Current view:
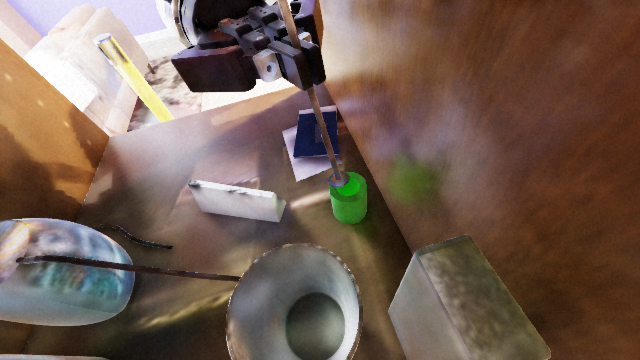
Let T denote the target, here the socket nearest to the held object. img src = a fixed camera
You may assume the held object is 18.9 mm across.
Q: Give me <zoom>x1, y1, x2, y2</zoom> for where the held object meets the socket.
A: <zoom>280, 120, 380, 220</zoom>
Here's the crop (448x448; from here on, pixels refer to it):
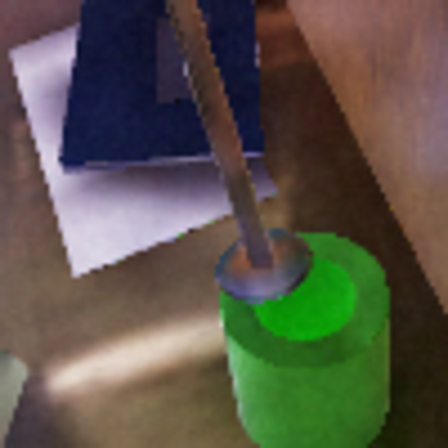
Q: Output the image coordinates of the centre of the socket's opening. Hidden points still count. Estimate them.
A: (304, 297)
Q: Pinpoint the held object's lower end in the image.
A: (265, 269)
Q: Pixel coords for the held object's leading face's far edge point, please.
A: (263, 236)
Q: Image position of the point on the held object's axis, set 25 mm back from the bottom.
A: (233, 170)
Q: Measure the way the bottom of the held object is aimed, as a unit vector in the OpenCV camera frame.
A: [0.27, 0.71, 0.65]
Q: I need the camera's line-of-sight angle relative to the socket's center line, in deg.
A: 35
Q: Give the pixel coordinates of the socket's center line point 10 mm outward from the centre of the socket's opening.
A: (301, 266)
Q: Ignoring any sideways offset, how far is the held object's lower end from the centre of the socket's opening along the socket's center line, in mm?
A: 4.4 mm
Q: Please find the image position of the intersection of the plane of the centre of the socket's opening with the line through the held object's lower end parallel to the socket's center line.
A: (266, 282)
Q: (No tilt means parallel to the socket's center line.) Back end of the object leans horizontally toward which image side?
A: Left
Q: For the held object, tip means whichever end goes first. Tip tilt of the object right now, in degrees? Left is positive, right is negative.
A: -8°
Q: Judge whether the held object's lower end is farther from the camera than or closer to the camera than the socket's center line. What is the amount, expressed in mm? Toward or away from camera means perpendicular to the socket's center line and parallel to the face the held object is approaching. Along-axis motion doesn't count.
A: 4.5 mm farther
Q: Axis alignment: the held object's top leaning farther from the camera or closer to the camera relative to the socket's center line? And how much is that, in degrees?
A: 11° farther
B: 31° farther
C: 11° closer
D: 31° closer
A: A
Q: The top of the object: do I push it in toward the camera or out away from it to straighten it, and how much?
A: In toward the camera, 11 degrees
